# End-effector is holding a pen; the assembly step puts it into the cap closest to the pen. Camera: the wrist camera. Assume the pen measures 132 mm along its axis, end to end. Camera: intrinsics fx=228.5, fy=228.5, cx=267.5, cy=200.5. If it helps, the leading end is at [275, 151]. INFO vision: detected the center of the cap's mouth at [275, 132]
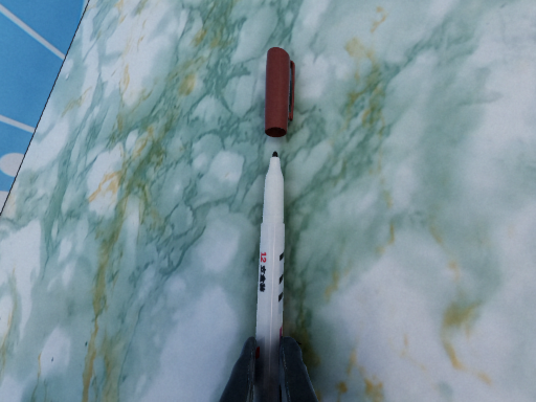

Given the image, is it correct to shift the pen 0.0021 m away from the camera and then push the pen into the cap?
Yes. It's already straight, so go ahead.
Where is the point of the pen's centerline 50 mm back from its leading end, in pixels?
[271, 265]
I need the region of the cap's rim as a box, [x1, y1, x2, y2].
[265, 127, 285, 137]
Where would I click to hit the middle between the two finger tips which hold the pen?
[269, 353]
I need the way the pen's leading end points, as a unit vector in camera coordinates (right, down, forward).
[0.04, -0.98, 0.18]
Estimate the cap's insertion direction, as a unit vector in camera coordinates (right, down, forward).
[0.04, -0.98, 0.18]
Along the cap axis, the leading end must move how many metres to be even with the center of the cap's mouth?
0.0102 m
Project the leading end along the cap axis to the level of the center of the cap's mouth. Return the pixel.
[276, 130]
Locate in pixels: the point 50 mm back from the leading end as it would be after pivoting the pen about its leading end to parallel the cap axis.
[271, 265]
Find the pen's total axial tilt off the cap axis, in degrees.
0 deg
